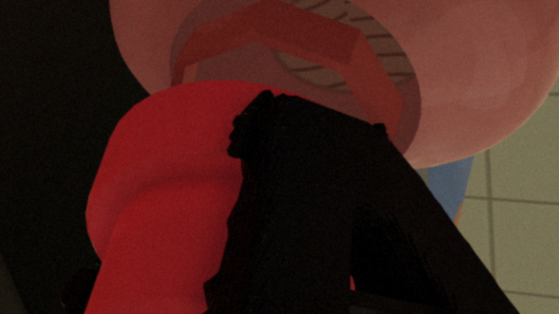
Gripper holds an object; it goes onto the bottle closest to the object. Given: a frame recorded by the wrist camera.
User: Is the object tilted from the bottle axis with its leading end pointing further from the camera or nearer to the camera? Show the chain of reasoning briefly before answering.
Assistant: If it were straight, the object would be seen about 46° from end-on
It's seen about 49° from end-on
Its tail end leans 49 - 46 = 3° further from the camera, so its leading end points nearer to the camera
So: Nearer
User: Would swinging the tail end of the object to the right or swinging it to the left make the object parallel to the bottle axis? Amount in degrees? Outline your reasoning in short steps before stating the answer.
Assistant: Leading end at (245, 188)
10 mm back along its center line: (231, 251)
If it were straight, that would be at (220, 244)
The difference has a component of 12.0 px to the right
At about 8.55 px/mm, that's 12.0 / 8.55 = 1.4 mm
Its tail end leans asin(1.4 / 10) = 8° that way, so its leading end points to the left
So: 8 deg left
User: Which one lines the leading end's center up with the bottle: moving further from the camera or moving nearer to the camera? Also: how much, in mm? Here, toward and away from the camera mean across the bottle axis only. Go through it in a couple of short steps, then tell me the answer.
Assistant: Leading end at (245, 188), bottle at (270, 132)
Gap along the axis ≈ 6.4 mm
Pushed straight on, it lands at (260, 155)
Its miss has a component of 25.7 px further from the camera
Scale that way ≈ 5.64 px/mm
Offset = 25.7 / 5.64 = 4.6 mm
So: 4.6 mm nearer
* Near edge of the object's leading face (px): (290, 91)
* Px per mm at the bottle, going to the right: 7.9
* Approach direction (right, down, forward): [0.35, -0.58, 0.74]
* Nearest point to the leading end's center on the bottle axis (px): (256, 165)
